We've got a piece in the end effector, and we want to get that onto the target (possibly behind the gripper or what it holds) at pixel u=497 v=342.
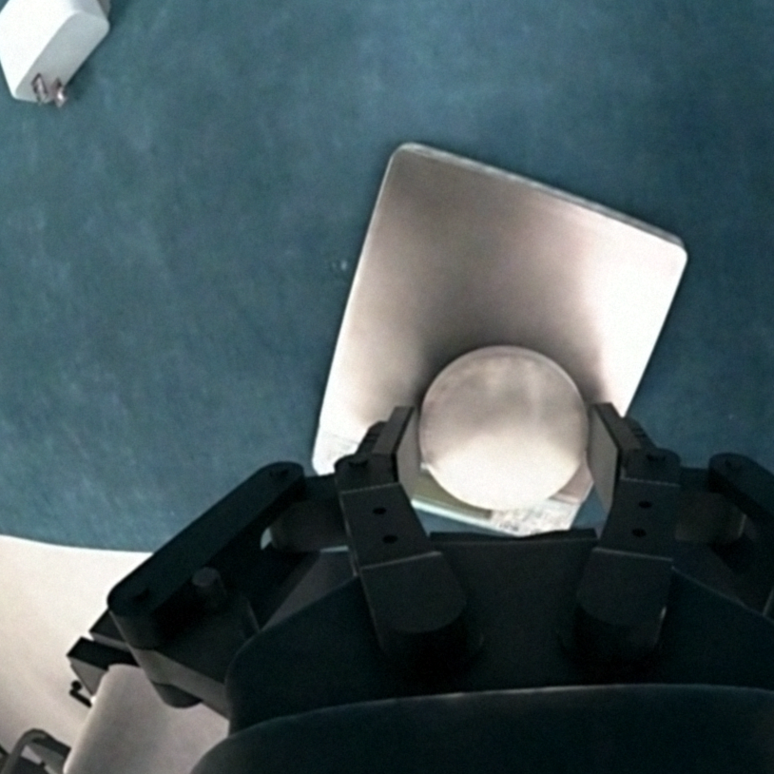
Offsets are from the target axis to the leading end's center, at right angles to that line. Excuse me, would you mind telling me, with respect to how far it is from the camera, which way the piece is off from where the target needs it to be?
Too far from the camera
